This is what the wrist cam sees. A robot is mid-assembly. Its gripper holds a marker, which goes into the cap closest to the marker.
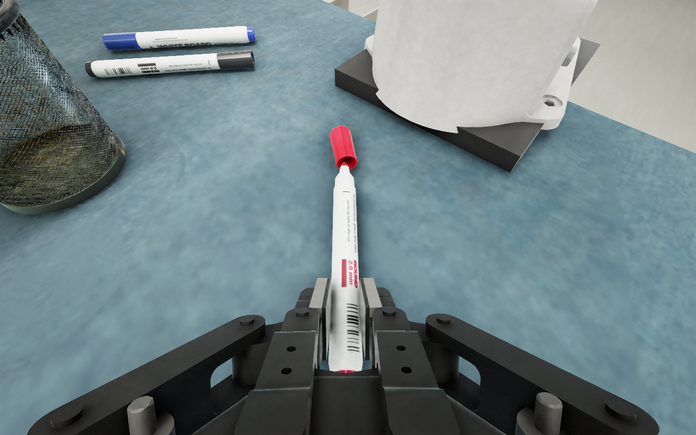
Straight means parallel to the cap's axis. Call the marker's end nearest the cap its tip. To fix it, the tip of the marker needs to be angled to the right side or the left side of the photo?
It needs to be angled to the left side.
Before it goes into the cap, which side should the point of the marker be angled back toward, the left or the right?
It should be angled back toward the left.
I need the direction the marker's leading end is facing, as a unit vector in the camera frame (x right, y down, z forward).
[-0.01, -0.80, 0.61]
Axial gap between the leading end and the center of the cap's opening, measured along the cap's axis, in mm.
1.4 mm
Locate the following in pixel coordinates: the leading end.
(344, 162)
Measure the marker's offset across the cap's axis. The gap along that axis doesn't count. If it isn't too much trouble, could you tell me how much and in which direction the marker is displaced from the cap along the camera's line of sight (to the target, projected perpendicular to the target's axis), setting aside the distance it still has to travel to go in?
2.7 mm toward the camera
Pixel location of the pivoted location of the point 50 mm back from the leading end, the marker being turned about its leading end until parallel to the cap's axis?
(357, 220)
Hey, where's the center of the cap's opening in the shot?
(346, 163)
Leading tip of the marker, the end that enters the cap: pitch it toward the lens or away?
Toward the lens
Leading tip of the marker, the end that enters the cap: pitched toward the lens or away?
Away
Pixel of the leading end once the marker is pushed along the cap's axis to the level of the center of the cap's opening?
(344, 161)
